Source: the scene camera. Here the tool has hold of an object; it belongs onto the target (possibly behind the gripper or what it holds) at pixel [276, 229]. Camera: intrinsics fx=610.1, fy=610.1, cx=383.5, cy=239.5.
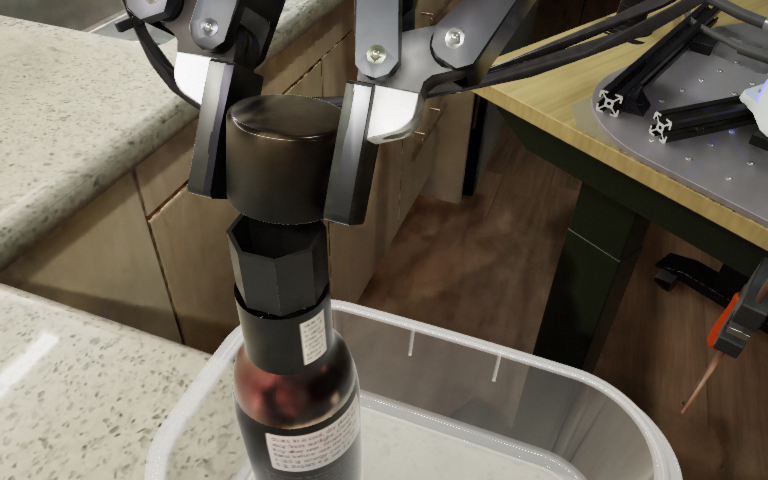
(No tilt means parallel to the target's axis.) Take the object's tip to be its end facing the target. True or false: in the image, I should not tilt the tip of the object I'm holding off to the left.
True
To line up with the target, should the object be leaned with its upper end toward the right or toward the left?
Its upper end should be leaned toward the left.
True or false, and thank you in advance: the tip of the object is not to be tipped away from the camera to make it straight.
False
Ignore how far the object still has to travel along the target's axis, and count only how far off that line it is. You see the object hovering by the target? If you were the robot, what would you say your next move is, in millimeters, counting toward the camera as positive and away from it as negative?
+6 mm
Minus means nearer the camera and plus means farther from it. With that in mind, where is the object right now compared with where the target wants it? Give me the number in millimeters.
+6 mm
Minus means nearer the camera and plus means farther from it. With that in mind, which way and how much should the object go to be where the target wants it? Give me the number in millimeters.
-6 mm
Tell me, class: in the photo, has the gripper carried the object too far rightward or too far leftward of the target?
It has carried it too far rightward.
